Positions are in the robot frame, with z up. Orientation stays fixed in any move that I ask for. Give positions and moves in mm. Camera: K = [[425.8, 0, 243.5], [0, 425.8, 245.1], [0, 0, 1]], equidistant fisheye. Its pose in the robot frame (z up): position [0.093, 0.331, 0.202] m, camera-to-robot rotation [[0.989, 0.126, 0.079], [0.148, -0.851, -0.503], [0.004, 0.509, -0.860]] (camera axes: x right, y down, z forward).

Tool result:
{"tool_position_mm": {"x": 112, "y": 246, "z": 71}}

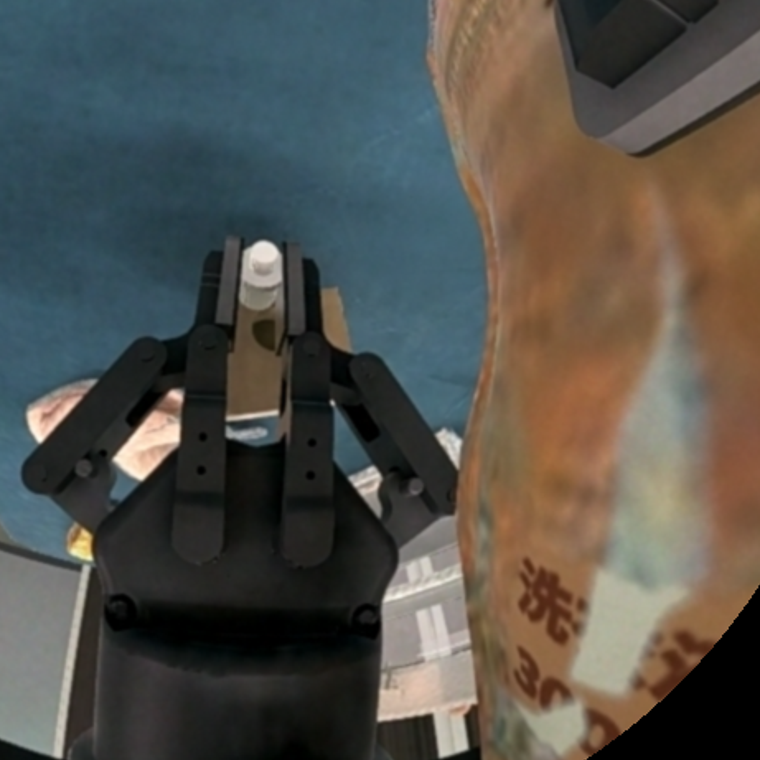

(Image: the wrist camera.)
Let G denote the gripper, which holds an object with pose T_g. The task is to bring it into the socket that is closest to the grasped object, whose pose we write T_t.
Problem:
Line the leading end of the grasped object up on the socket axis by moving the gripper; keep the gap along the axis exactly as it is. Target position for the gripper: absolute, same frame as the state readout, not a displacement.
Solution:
{"x": 123, "y": 242, "z": 78}
